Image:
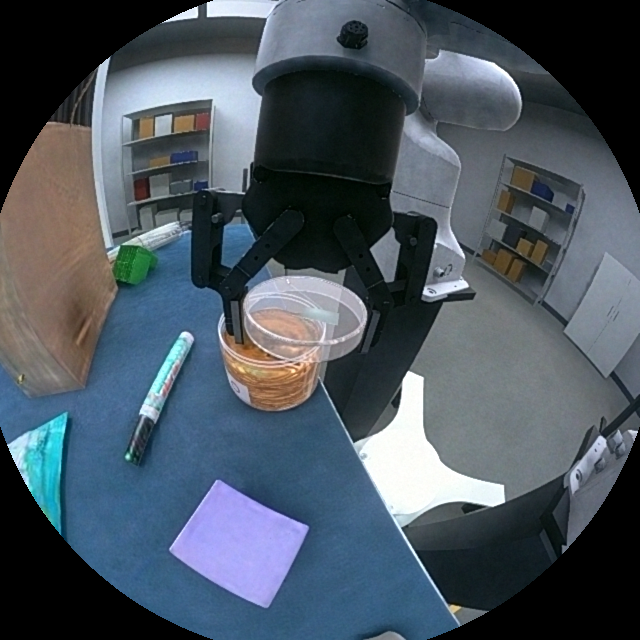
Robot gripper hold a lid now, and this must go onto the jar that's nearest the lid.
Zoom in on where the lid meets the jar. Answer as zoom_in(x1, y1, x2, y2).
zoom_in(150, 200, 430, 480)
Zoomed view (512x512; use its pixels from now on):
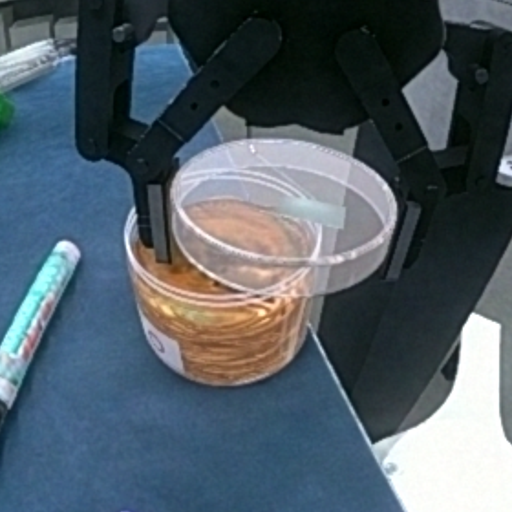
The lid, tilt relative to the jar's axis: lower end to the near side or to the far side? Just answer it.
near side
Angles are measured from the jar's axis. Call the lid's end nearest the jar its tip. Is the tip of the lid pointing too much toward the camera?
Yes
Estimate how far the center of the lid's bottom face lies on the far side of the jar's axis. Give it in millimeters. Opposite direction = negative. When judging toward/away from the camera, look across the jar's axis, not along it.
-6.4
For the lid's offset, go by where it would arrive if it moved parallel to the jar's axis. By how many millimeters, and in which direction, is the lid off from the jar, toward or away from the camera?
6.4 mm toward the camera
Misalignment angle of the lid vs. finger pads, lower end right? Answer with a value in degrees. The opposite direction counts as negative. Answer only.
0
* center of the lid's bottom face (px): (281, 219)
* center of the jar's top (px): (222, 221)
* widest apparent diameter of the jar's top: 199 px
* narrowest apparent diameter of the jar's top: 128 px
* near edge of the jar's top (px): (215, 298)
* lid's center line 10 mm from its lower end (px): (284, 197)
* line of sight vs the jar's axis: 51°
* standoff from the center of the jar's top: 7.3 mm
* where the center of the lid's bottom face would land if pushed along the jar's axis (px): (280, 233)
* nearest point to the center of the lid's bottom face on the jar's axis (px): (222, 207)
